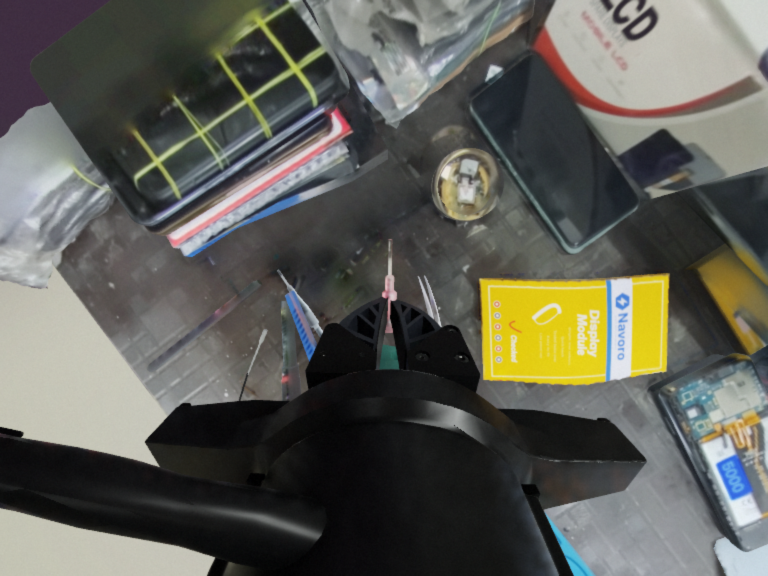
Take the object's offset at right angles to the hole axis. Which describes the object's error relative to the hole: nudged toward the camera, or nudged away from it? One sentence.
It's nudged toward the camera.
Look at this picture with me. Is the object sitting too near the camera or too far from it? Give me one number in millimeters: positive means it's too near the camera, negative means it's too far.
+3.5 mm
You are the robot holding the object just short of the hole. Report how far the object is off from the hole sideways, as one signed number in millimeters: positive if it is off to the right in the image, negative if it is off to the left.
-5.9 mm
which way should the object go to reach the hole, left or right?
right
